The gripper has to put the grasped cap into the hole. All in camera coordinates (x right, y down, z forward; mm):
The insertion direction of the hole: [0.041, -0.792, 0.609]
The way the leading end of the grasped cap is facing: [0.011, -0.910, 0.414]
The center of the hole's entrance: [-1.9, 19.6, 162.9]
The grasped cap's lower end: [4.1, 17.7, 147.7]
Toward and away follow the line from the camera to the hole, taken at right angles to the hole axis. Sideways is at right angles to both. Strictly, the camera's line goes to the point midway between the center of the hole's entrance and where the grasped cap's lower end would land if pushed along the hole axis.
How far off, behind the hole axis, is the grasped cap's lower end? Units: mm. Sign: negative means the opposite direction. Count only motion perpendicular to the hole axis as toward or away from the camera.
-13
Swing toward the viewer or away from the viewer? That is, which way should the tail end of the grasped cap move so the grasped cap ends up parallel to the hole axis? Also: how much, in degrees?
13 degrees toward
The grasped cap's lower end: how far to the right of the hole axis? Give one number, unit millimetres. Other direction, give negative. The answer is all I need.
6
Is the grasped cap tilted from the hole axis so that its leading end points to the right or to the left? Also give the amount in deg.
2 degrees left
